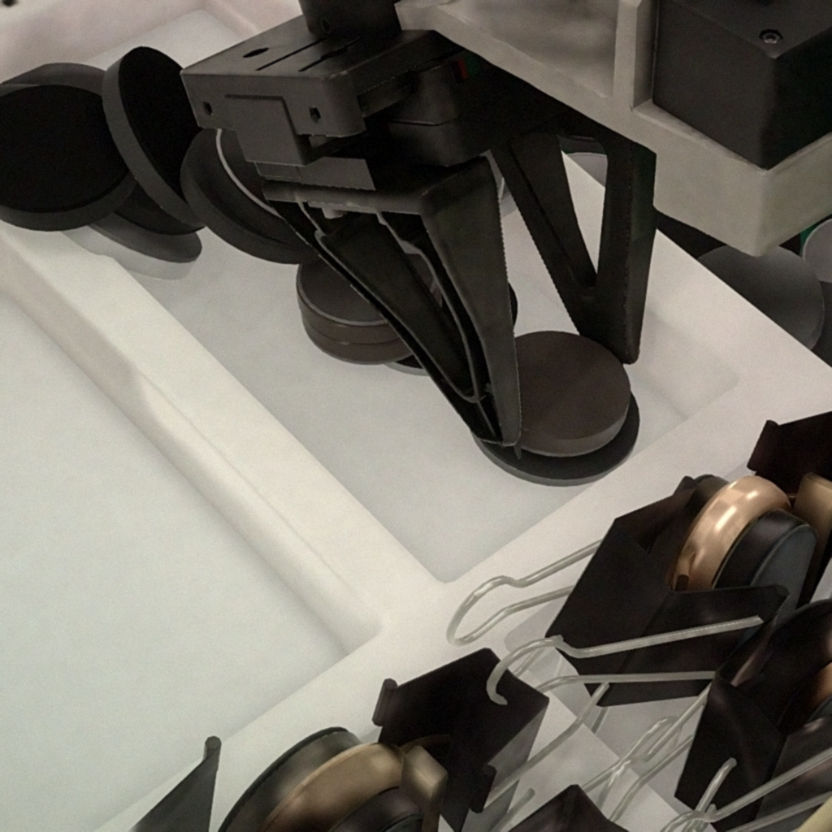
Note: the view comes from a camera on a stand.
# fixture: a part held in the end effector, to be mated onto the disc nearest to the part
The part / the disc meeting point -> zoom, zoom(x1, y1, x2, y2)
zoom(390, 230, 740, 580)
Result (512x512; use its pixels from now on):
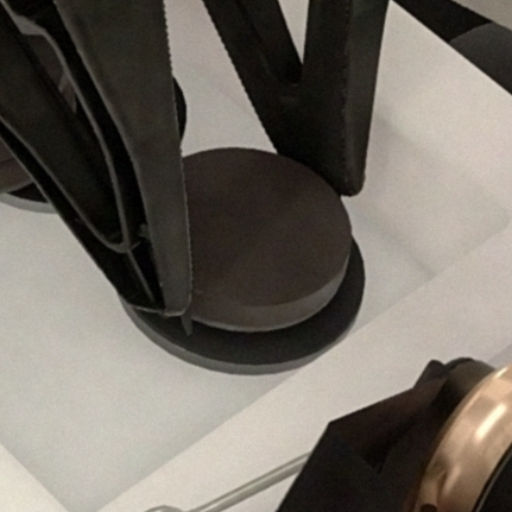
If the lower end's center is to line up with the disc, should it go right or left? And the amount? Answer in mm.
Right, 0.1 mm
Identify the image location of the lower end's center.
[240, 252]
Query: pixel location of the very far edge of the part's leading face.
[252, 177]
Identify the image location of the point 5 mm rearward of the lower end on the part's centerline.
[243, 231]
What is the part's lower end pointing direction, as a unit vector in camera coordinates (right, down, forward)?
[-0.07, 0.66, 0.75]
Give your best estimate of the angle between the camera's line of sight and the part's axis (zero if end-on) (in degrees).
43°
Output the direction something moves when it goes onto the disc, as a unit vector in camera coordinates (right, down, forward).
[-0.05, 0.65, 0.75]
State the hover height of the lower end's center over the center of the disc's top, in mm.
2.6 mm
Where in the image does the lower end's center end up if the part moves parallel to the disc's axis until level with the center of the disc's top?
[238, 263]
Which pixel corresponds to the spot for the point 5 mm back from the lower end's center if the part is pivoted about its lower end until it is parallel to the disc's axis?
[243, 231]
